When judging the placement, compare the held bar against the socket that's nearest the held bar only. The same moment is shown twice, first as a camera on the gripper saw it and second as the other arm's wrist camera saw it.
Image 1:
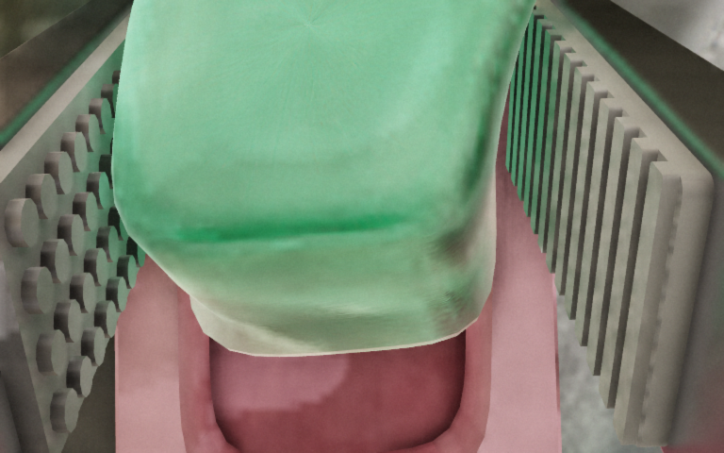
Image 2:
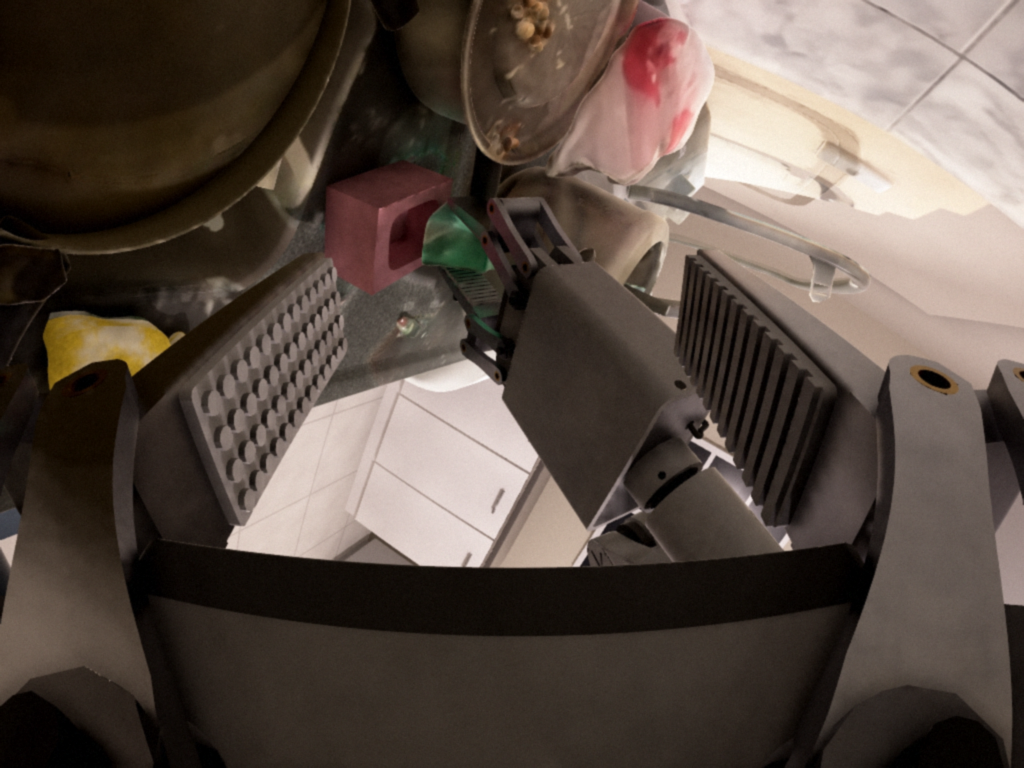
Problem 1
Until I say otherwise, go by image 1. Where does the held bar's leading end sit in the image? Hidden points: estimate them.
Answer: x=343, y=179
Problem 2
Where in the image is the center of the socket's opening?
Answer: x=337, y=313
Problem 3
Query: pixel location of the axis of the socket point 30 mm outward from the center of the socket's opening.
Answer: x=333, y=327
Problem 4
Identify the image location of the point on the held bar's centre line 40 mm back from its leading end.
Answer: x=337, y=32
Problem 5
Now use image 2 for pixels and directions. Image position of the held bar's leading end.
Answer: x=437, y=232
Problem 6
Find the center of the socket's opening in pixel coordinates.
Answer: x=413, y=235
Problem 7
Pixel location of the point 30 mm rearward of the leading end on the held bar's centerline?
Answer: x=477, y=245
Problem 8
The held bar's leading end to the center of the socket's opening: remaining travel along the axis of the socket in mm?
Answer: 6.4 mm
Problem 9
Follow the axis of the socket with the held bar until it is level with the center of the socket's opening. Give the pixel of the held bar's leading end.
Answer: x=430, y=228
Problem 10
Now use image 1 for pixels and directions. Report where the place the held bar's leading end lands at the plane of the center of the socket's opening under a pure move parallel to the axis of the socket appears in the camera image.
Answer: x=343, y=184
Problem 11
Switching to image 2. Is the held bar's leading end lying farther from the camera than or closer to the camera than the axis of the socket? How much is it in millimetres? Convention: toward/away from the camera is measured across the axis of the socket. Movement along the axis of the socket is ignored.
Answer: farther, 16.0 mm
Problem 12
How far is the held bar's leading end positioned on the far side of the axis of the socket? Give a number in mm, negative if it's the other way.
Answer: 16.0
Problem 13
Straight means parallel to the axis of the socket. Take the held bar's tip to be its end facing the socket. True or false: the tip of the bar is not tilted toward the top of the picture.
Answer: True
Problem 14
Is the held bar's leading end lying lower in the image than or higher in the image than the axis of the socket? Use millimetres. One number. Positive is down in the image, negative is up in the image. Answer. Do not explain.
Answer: -8.6
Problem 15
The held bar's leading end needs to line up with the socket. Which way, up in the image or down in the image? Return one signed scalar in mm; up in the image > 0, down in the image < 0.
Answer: -8.6
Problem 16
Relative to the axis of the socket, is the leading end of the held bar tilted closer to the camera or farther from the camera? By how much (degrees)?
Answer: closer, 11°
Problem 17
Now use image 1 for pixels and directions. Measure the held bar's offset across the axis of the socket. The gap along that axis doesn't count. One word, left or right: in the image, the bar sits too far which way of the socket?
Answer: right
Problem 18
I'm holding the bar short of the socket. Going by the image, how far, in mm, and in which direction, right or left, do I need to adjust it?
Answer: 0.9 mm, left
